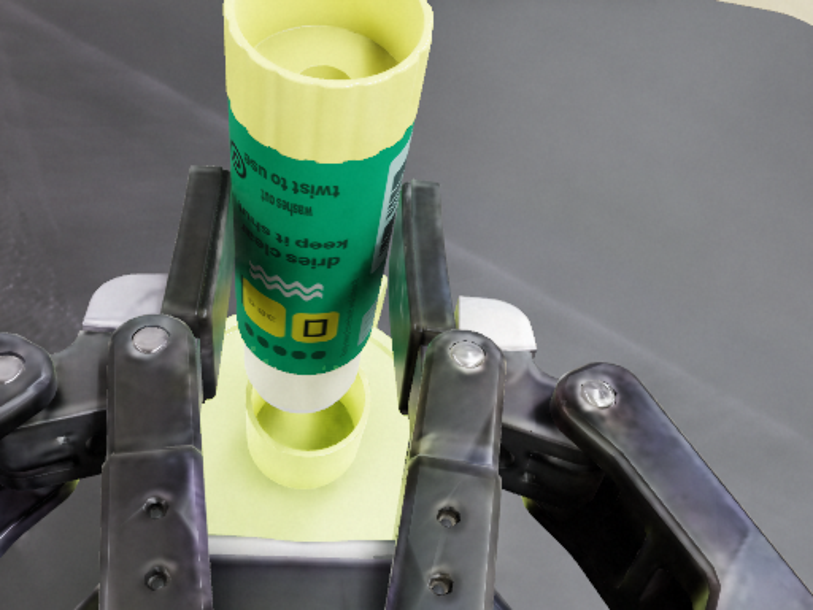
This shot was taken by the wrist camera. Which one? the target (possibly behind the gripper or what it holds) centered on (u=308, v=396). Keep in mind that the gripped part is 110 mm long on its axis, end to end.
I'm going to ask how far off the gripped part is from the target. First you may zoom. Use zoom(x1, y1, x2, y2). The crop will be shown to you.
zoom(100, 130, 510, 540)
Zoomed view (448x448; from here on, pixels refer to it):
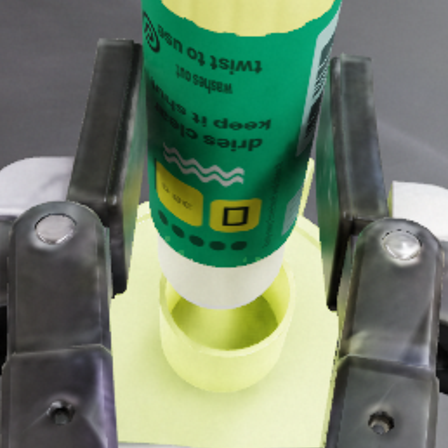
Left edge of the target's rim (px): (165, 285)
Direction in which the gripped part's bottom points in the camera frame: [-0.13, 0.52, 0.84]
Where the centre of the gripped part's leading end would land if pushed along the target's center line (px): (219, 270)
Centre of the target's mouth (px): (228, 291)
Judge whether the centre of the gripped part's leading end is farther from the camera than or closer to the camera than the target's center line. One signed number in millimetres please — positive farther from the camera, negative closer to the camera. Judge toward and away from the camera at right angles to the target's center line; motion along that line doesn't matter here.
5
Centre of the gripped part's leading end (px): (220, 259)
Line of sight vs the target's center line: 22°
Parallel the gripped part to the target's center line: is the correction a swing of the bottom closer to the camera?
No
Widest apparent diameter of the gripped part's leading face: 113 px
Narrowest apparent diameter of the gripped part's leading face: 99 px
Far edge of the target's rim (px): (233, 234)
